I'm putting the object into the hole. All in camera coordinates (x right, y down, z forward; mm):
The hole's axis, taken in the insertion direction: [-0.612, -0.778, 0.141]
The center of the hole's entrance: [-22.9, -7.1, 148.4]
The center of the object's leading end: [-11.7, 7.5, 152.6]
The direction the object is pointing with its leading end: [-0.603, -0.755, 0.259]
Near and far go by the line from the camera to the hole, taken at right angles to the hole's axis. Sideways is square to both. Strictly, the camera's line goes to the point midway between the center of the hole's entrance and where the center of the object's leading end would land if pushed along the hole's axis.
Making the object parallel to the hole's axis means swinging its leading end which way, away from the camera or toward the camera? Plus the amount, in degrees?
toward, 7°

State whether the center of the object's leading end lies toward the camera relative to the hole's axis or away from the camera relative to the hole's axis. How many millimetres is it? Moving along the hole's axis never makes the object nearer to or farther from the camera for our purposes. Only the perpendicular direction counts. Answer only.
away, 6.7 mm

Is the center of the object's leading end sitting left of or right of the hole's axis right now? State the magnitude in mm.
right, 0.4 mm
